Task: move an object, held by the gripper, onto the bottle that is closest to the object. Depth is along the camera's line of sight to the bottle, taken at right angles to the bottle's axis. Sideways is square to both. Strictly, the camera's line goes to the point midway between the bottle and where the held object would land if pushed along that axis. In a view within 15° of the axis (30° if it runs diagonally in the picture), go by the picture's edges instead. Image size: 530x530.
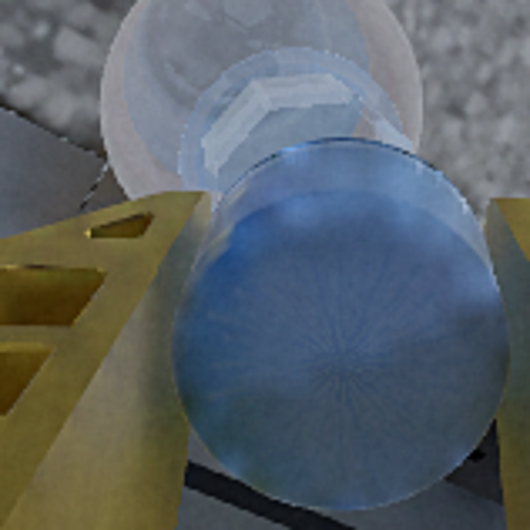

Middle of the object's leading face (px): x=343, y=275
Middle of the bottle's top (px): x=316, y=197
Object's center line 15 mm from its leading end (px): x=341, y=341
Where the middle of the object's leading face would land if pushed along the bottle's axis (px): x=331, y=251

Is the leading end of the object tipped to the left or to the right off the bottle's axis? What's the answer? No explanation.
Right

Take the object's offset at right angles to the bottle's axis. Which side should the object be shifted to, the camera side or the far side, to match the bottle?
The camera side, 6.9 mm.

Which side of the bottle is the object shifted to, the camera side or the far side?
The far side, 6.9 mm.
